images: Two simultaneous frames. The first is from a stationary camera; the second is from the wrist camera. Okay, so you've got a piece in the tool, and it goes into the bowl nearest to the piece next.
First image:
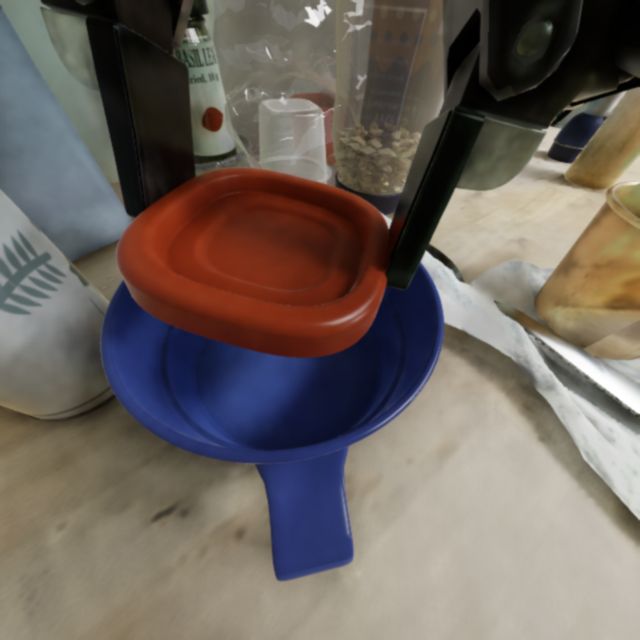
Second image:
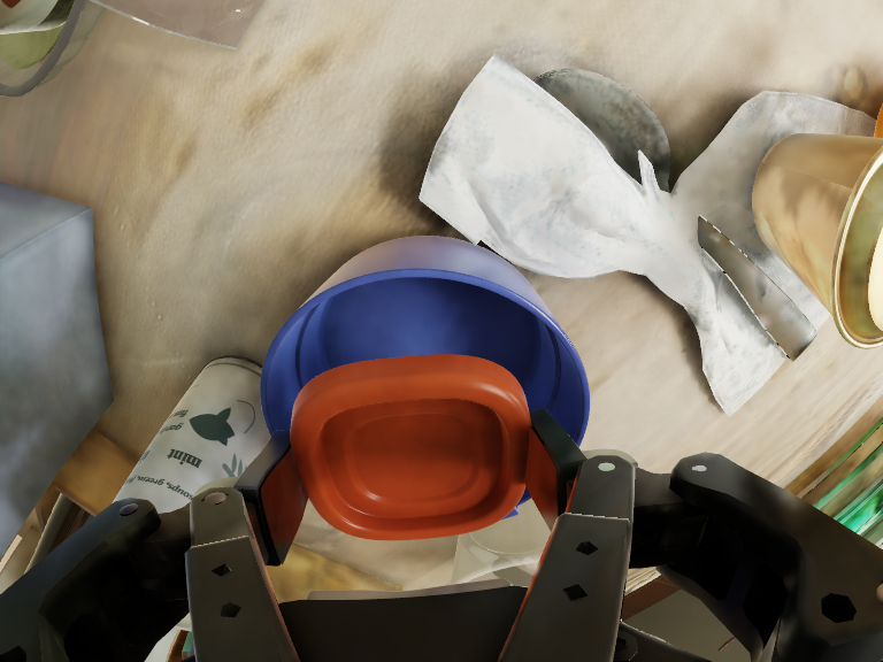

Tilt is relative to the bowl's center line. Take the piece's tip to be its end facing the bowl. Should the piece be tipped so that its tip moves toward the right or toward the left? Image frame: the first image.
Its tip should move toward the right.

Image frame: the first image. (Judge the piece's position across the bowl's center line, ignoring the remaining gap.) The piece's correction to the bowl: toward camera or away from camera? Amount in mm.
Toward camera, 1.4 mm.

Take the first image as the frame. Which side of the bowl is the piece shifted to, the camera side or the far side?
The far side, 1.4 mm.

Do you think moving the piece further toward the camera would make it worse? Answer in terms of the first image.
No

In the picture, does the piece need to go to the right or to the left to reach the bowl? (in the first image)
It needs to go to the right.

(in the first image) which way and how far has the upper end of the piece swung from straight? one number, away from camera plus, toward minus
-2°

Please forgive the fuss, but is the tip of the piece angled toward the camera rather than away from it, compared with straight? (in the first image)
No
